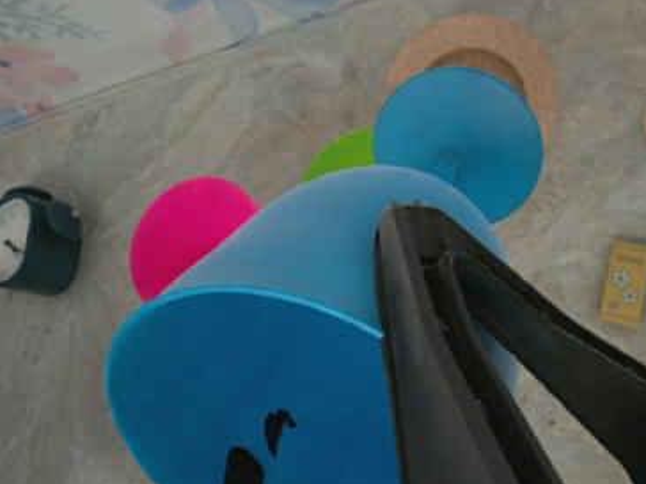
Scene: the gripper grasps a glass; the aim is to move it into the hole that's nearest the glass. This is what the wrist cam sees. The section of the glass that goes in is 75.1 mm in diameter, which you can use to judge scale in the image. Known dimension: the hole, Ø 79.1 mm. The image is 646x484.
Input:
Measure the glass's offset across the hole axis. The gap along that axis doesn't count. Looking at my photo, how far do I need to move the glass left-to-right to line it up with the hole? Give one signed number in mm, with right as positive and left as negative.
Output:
+6.2 mm
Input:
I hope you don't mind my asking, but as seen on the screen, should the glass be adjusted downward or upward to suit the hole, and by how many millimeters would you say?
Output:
Downward, 3.4 mm
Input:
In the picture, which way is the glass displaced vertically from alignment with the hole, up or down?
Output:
Up
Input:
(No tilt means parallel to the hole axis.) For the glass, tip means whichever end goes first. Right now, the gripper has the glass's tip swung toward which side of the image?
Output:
Right
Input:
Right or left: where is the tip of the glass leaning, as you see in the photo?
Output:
right
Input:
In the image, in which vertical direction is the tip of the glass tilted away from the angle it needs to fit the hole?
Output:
Up
